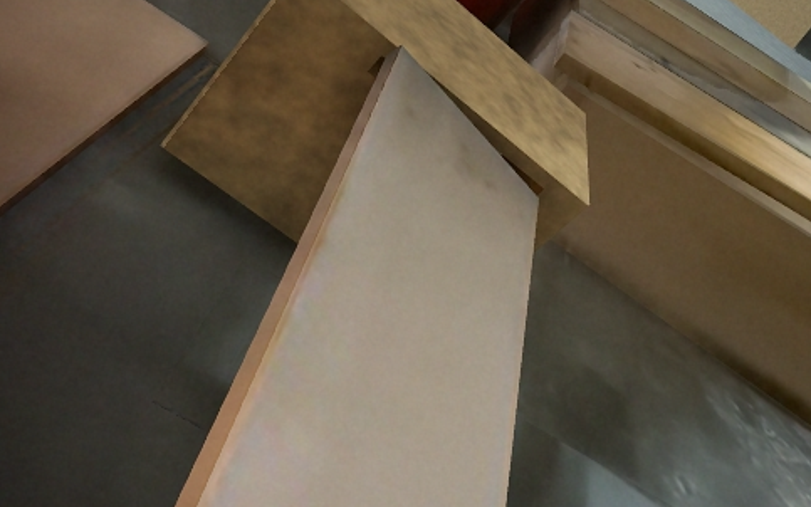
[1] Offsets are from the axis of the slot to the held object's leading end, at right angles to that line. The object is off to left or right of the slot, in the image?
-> Right
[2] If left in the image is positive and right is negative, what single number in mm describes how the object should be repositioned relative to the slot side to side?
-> +1.7 mm
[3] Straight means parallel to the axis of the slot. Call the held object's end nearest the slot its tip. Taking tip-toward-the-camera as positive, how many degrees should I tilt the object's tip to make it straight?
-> -3.2 degrees
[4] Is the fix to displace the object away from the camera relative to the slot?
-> Yes
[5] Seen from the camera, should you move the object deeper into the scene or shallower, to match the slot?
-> Deeper
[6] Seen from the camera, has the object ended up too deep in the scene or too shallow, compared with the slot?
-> Too shallow
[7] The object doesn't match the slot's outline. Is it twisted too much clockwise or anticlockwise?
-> clockwise
